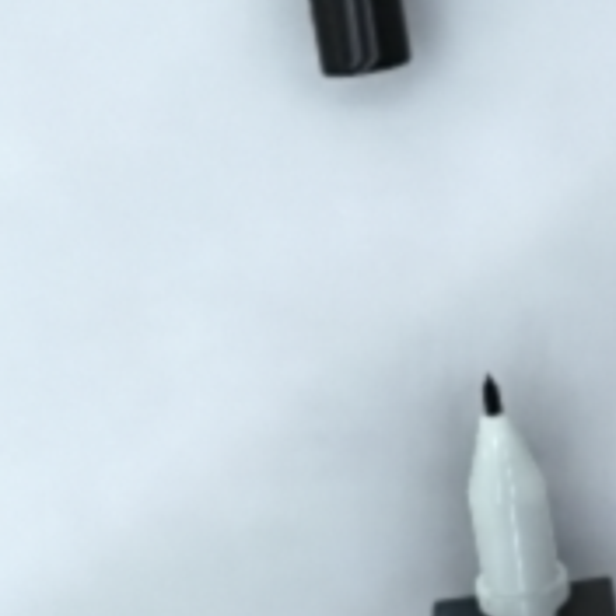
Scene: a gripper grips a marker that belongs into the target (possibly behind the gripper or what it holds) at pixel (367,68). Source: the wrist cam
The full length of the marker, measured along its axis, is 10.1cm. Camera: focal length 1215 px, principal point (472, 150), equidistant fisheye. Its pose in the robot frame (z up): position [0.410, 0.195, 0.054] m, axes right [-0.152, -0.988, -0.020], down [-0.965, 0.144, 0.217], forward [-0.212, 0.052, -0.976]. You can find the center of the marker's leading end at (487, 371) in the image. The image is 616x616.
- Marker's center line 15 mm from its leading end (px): (507, 495)
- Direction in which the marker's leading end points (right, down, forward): [-0.16, -0.98, -0.14]
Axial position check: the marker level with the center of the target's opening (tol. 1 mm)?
No
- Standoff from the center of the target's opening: 33.8 mm
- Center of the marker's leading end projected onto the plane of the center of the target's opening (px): (437, 66)
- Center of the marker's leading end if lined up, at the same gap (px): (418, 357)
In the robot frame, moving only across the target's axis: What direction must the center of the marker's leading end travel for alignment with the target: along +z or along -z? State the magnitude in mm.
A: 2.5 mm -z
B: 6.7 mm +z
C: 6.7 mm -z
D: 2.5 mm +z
C
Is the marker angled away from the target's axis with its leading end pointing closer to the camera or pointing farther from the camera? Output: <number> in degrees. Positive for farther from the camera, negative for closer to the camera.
5
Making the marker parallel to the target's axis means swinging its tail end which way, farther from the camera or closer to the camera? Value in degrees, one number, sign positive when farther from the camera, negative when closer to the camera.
5
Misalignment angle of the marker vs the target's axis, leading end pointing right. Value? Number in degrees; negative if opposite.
0
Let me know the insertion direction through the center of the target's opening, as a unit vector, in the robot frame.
[1.00, 0.00, 0.01]
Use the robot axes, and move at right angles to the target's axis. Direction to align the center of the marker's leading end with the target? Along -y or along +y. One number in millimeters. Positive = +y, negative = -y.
8.0
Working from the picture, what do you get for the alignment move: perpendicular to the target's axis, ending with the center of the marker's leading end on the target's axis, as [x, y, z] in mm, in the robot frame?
[0.0, 8.0, -6.7]
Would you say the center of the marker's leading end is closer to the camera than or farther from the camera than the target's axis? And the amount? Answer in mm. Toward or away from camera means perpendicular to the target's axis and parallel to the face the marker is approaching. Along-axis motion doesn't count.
Unclear from this view: probably between 16.0 mm closer and 5.0 mm closer. I'd look again from closer, or from another side.
